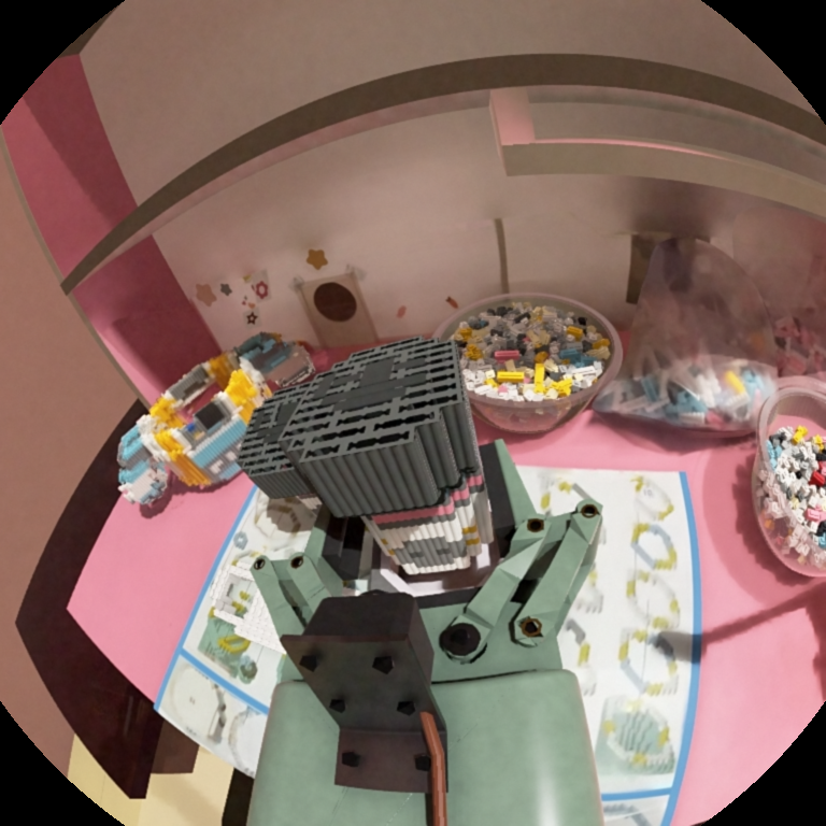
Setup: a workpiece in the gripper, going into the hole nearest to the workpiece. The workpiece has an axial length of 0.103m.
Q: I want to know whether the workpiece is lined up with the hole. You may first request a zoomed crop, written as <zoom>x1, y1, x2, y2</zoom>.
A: <zoom>290, 340, 630, 680</zoom>
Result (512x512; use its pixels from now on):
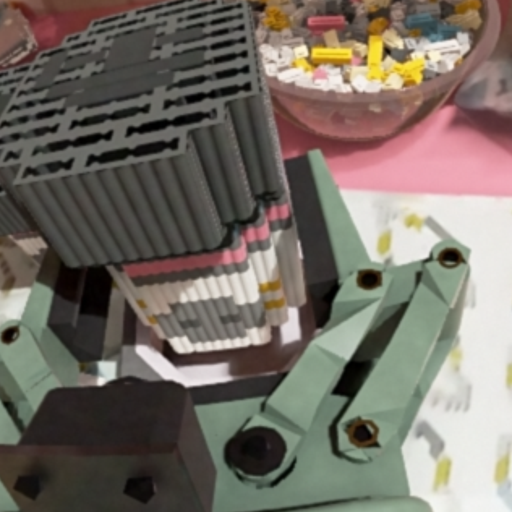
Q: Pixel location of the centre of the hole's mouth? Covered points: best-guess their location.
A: (231,305)
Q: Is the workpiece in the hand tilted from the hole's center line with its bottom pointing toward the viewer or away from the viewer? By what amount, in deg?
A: 12° toward
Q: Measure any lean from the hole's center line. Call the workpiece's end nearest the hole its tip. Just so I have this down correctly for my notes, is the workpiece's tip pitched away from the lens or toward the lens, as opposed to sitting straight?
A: Toward
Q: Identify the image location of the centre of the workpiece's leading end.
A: (224,291)
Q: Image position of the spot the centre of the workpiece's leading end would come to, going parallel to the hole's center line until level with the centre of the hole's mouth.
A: (229,303)
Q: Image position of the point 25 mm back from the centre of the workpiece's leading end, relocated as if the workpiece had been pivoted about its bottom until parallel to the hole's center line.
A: (211,260)
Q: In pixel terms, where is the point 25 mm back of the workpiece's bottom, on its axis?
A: (207,248)
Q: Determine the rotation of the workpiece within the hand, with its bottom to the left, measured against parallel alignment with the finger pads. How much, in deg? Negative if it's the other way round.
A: 1
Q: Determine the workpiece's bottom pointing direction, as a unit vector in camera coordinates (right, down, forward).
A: [0.28, 0.81, 0.52]
